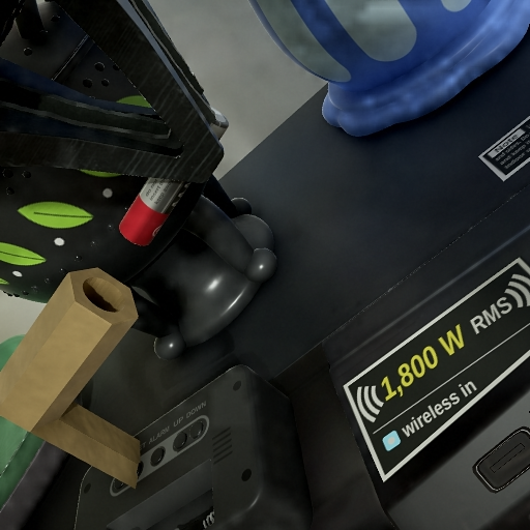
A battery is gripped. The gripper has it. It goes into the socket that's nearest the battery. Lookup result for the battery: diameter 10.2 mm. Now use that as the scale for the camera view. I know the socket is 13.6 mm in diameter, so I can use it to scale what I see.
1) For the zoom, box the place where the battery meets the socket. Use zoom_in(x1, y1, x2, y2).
zoom_in(40, 140, 260, 360)
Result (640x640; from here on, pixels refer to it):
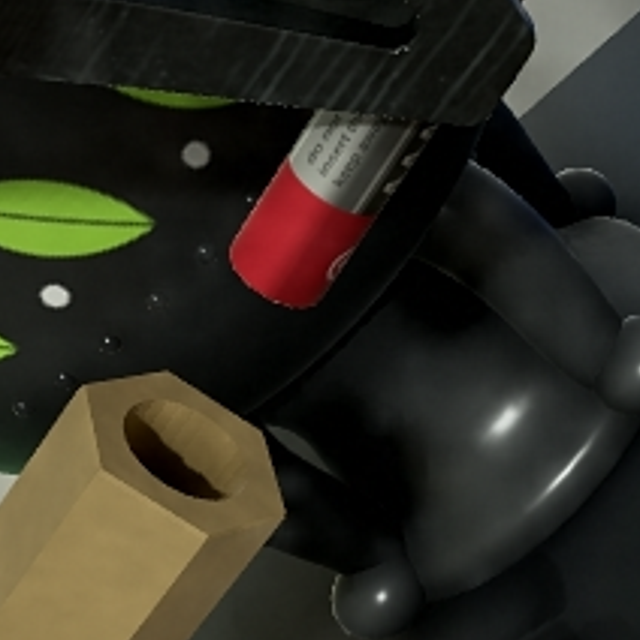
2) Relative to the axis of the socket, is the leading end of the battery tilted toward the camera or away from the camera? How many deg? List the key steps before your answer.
Leading end at [268, 284]
20 mm back along its center line: [368, 131]
If it were straight, that would be at [375, 136]
The difference has a component of 0.6 px toward the camera
At about 4.15 px/mm, that's 0.6 / 4.15 = 0.1 mm
Its back end leans asin(0.1 / 20) = 0° that way
=> 0°
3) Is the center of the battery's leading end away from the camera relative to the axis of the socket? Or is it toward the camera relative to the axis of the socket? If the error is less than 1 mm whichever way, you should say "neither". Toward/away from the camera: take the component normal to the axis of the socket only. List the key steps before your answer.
Leading end at [268, 284], socket at [186, 449]
Gap along the axis ≈ 16.3 mm
Pushed straight in, it lands at [187, 396]
Its miss has a component of 44.4 px away from the camera
Scale that way ≈ 5.56 px/mm
Offset = 44.4 / 5.56 = 8.0 mm
=> away
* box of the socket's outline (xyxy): [123, 399, 247, 500]
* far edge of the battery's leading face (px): [282, 265]
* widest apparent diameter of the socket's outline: 138 px
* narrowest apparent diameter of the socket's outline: 78 px
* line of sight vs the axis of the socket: 55°
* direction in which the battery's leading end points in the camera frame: [-0.57, 0.71, 0.41]
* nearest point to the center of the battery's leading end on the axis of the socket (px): [270, 335]
